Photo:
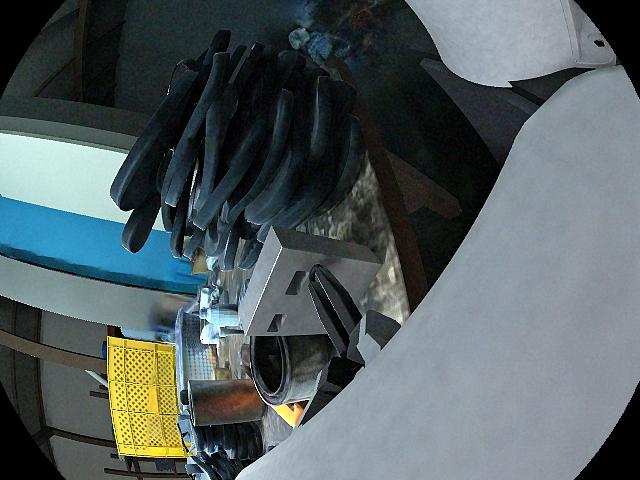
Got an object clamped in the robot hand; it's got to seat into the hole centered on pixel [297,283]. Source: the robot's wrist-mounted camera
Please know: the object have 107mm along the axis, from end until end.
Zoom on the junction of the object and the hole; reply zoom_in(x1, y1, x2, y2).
zoom_in(220, 190, 370, 340)
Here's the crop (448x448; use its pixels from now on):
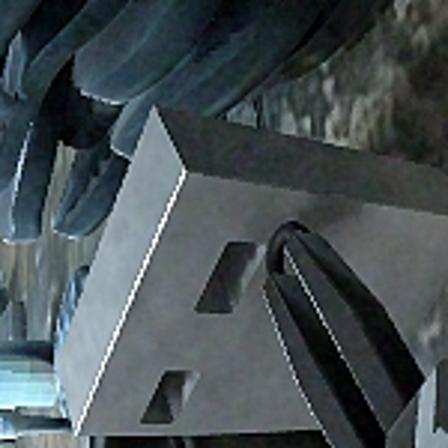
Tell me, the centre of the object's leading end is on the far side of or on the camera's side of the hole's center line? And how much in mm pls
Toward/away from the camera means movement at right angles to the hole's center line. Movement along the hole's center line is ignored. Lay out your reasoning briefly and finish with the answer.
Leading end at [276, 234], hole at [230, 279]
Gap along the axis ≈ 1.5 mm
Pushed straight in, it lands at [273, 230]
Its miss has a component of 22.3 px towards the camera
Scale that way ≈ 3.13 px/mm
Offset = 22.3 / 3.13 = 7.1 mm
Answer: Camera's side, 7.1 mm
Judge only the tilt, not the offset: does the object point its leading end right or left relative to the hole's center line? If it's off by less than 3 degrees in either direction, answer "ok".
ok
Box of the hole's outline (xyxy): [192, 239, 268, 314]
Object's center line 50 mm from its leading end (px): [376, 411]
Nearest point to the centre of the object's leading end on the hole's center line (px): [232, 283]
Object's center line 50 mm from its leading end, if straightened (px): [387, 413]
